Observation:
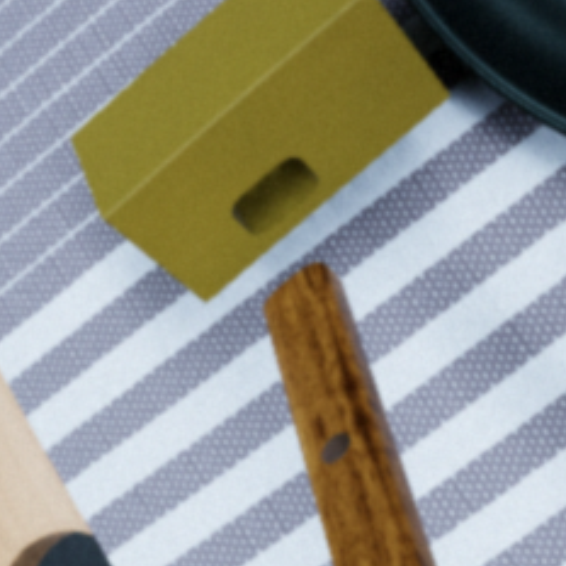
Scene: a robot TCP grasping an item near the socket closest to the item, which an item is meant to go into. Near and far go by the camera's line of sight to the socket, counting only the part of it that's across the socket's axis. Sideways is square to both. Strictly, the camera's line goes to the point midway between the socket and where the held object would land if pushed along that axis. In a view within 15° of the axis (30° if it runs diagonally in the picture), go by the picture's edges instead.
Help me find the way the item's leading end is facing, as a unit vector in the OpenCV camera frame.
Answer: [-0.19, -0.51, 0.84]

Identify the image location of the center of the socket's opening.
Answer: (275,196)

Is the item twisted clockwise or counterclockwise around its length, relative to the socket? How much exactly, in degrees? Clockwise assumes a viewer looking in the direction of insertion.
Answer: Counterclockwise, 2 degrees

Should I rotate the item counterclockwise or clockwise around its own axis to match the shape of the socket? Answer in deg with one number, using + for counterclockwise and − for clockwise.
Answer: -2

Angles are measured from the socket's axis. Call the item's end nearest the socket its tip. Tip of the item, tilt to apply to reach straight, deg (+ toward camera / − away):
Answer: 12°

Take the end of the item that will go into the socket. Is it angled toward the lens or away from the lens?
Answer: Away from the lens

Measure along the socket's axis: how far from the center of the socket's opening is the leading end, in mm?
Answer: 21.7 mm

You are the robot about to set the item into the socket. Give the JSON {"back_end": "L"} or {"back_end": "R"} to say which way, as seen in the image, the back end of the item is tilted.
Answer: {"back_end": "L"}

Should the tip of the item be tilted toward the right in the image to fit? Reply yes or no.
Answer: no

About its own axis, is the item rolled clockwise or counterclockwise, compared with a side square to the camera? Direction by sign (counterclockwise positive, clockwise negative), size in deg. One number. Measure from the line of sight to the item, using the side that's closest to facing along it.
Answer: 25

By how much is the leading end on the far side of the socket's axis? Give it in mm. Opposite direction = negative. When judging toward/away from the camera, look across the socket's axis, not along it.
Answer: 7.0

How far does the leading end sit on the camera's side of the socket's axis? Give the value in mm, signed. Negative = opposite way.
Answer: -7.0

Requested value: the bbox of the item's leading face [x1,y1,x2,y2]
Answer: [267, 260, 332, 316]

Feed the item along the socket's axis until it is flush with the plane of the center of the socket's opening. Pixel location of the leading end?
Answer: (265,231)

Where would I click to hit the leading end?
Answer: (300,288)
